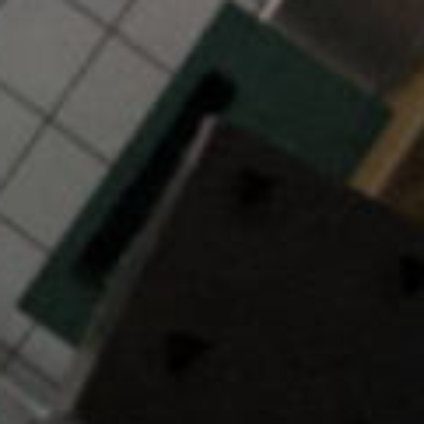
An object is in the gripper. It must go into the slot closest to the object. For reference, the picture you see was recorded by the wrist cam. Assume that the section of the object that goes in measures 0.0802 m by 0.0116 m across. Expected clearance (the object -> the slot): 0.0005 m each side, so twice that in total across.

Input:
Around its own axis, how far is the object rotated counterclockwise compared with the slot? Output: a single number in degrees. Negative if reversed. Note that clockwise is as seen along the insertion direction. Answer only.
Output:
6
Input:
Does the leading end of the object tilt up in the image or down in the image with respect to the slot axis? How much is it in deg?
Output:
Hard to tell from this view: somewhere between 16° up and 17° down. A closer look or another angle would help.
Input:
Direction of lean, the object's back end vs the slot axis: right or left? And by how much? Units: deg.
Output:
Unclear from this view: probably between 18° left and 14° right. A closer look or another angle would help.
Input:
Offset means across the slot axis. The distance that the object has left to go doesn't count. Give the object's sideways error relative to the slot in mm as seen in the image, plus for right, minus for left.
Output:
+4.3 mm
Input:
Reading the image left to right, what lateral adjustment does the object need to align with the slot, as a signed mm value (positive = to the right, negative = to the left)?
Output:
-4.3 mm
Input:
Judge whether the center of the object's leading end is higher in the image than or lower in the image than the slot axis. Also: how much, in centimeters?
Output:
Lower, 1.15 cm
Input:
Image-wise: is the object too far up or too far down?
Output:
Too far down
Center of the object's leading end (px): (162, 233)
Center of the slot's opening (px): (153, 182)
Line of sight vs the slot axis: 6°
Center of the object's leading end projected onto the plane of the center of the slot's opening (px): (167, 218)
